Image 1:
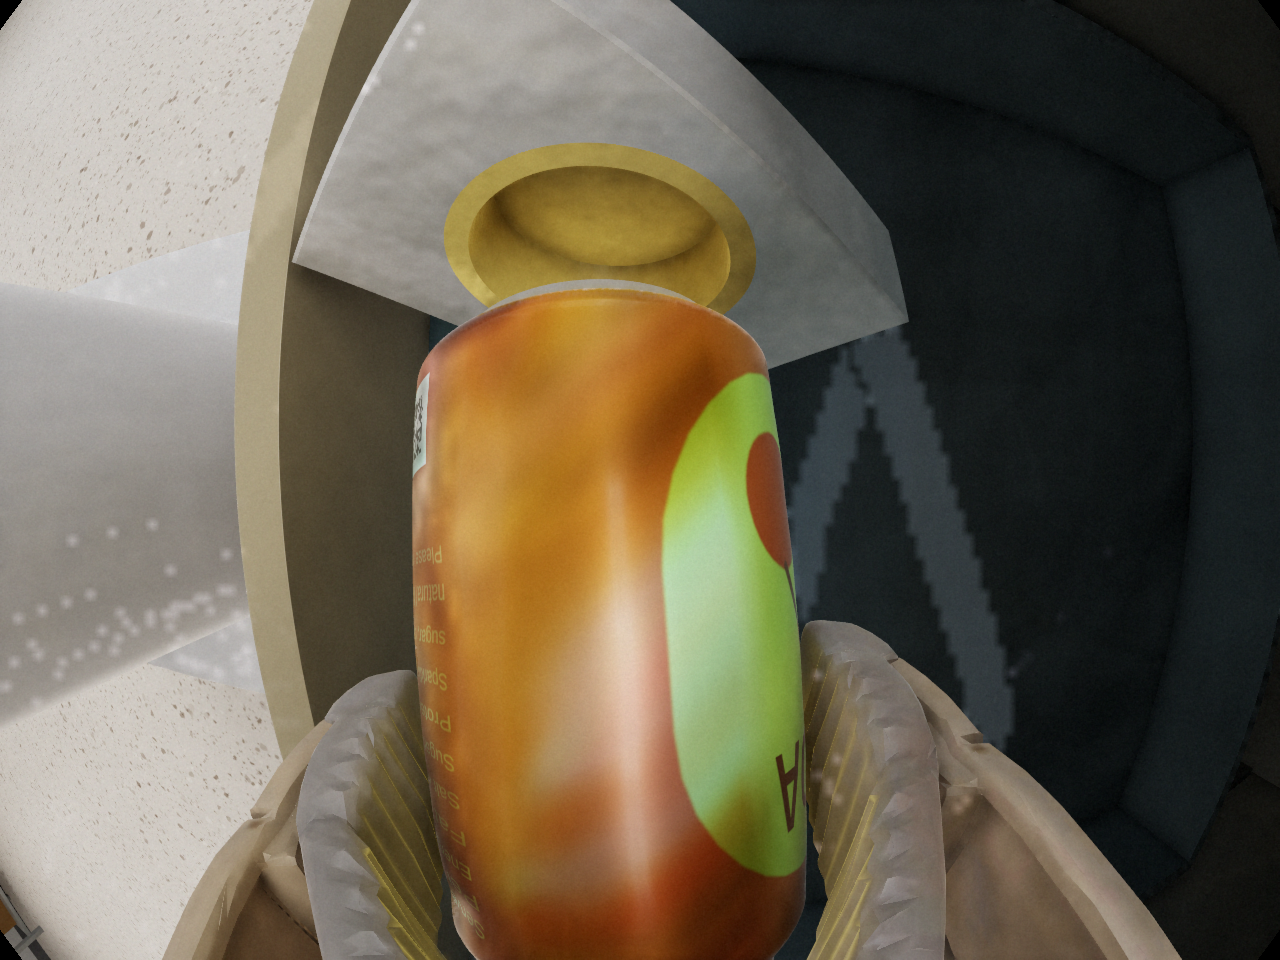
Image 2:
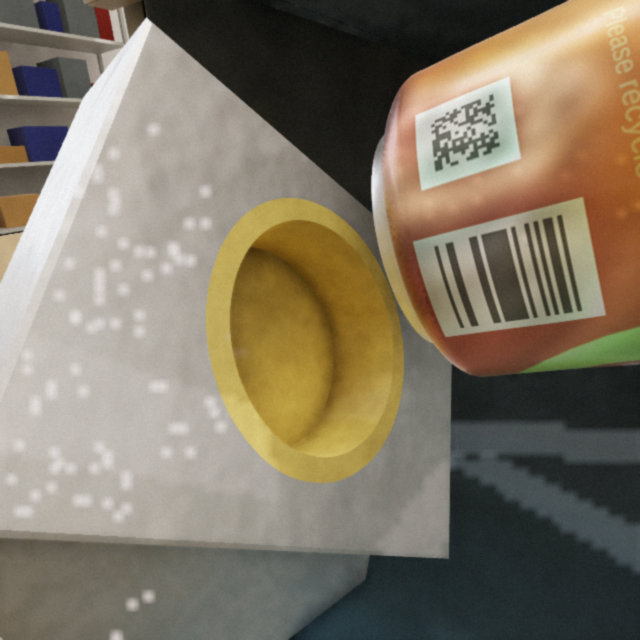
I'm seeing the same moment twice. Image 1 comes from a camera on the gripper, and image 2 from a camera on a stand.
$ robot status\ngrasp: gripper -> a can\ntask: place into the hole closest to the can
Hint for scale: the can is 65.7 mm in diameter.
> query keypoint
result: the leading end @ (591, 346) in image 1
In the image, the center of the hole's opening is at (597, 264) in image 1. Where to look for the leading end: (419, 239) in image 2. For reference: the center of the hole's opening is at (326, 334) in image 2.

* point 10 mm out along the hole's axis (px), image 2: (354, 328)
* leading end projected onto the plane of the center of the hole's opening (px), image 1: (607, 218)
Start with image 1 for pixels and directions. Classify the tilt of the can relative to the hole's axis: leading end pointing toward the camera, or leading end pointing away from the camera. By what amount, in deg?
toward, 3 deg
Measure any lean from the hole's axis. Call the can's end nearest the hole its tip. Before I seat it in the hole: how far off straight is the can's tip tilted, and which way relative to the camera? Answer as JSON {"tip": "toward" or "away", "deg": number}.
{"tip": "toward", "deg": 3}
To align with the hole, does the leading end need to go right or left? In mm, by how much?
left, 0.8 mm
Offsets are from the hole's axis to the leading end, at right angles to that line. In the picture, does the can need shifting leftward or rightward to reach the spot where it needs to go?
It needs shifting leftward.
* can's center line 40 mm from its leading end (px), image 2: (622, 185)
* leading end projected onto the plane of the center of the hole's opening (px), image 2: (311, 275)
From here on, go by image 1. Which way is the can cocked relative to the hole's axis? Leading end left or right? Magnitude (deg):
left, 8 deg
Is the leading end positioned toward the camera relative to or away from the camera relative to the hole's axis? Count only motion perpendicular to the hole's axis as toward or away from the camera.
toward
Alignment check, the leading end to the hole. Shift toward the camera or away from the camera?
away
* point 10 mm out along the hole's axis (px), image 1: (593, 295)
